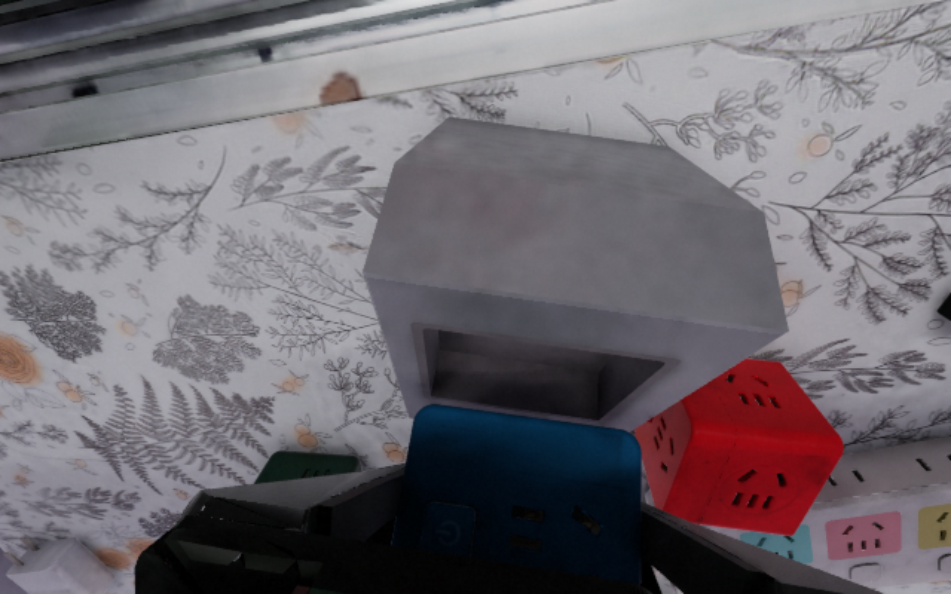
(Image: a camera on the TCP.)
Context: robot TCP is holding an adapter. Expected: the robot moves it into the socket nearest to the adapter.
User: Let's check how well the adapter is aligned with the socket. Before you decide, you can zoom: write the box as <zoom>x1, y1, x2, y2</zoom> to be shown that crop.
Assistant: <zoom>330, 134, 790, 594</zoom>
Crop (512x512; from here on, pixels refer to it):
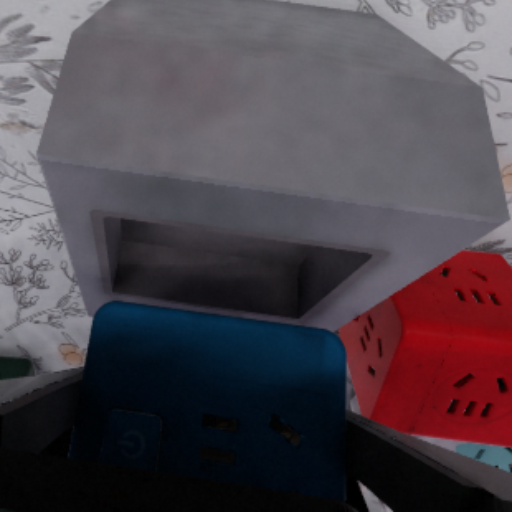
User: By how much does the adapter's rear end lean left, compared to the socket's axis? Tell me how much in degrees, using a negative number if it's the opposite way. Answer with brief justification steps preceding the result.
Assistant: Leading end at [211, 325]
30 mm back along its center line: [200, 440]
If it were straight, that would be at [202, 441]
The difference has a component of 1.7 px left
At about 3.83 px/mm, that's 1.7 / 3.83 = 0.4 mm
Its rear end leans asin(0.4 / 30) = 1° that way, so its leading end points right
Final answer: +1
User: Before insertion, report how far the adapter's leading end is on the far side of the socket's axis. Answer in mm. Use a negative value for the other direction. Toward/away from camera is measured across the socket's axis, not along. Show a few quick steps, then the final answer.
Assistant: Leading end at [211, 325], socket at [218, 276]
Gap along the axis ≈ 12.5 mm
Pushed straight in, it lands at [215, 283]
Its miss has a component of 7.2 px away from the camera
Scale that way ≈ 1.09 px/mm
Offset = 7.2 / 1.09 = 6.6 mm
Final answer: +6.6
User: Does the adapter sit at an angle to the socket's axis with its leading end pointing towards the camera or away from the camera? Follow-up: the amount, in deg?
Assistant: 8 degrees towards
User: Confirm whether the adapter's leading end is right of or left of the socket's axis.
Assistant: left
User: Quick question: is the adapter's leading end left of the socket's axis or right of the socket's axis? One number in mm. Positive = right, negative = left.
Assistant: -0.8
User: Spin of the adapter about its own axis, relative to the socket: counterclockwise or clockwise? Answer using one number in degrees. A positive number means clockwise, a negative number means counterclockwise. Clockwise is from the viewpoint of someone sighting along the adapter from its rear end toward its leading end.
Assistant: -3
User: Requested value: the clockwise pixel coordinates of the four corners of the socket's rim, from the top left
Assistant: [102, 215], [375, 254], [298, 319], [112, 292]
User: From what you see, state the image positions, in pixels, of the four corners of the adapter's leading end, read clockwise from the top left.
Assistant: [102, 297], [341, 330], [289, 345], [125, 322]
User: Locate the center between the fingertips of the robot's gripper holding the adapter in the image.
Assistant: [203, 411]
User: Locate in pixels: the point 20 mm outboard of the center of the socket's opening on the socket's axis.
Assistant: [212, 348]
